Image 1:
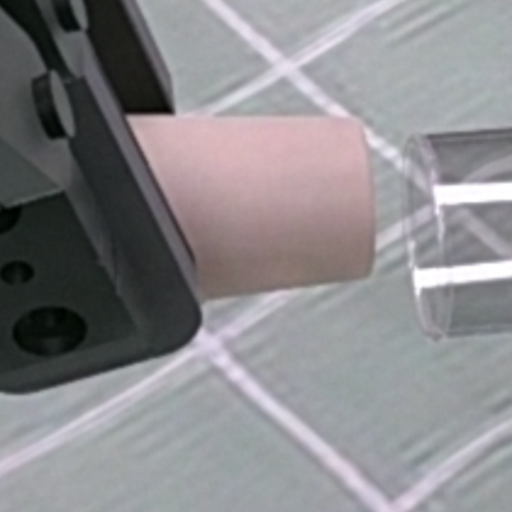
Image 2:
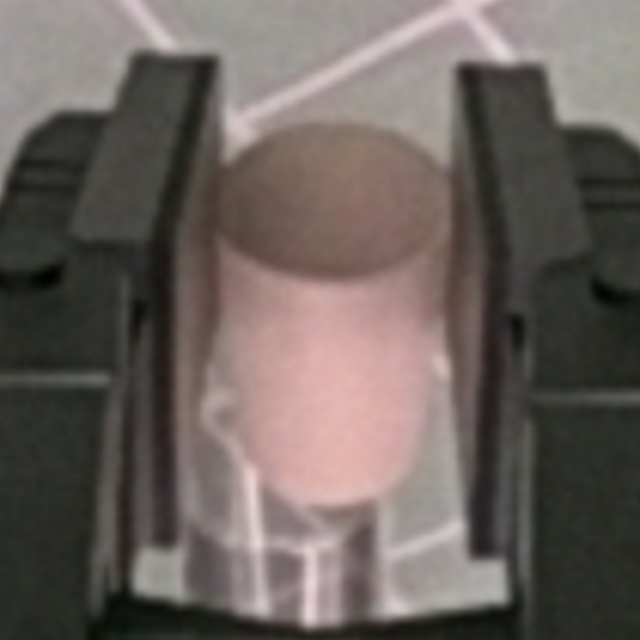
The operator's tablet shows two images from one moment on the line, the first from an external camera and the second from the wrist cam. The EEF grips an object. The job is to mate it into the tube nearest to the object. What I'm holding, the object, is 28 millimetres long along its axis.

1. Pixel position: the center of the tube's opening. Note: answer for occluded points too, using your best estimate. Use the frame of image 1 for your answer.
(419, 238)
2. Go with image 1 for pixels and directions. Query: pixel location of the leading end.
(364, 197)
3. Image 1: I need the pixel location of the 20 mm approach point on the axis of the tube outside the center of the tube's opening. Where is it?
(207, 255)
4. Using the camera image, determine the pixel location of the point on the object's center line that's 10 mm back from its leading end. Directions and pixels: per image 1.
(259, 204)
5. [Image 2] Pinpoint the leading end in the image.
(330, 439)
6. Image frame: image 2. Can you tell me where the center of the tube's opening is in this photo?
(280, 459)
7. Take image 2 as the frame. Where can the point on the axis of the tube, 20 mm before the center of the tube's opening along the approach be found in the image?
(275, 295)
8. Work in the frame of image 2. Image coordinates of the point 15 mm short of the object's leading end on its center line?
(332, 315)
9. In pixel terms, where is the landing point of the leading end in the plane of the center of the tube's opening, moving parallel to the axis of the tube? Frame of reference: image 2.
(330, 474)
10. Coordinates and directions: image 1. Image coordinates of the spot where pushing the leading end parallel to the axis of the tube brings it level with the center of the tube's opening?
(411, 193)
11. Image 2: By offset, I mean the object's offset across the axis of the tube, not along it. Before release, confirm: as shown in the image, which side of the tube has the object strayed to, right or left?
Right
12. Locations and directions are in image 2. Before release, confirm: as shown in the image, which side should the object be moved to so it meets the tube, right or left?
Left
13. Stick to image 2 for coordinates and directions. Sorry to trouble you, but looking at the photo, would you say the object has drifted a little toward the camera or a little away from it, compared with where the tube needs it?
toward
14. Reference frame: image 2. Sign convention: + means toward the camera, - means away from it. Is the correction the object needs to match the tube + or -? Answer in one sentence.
The correction is -.
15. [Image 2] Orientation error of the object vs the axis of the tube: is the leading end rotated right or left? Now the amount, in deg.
1° left
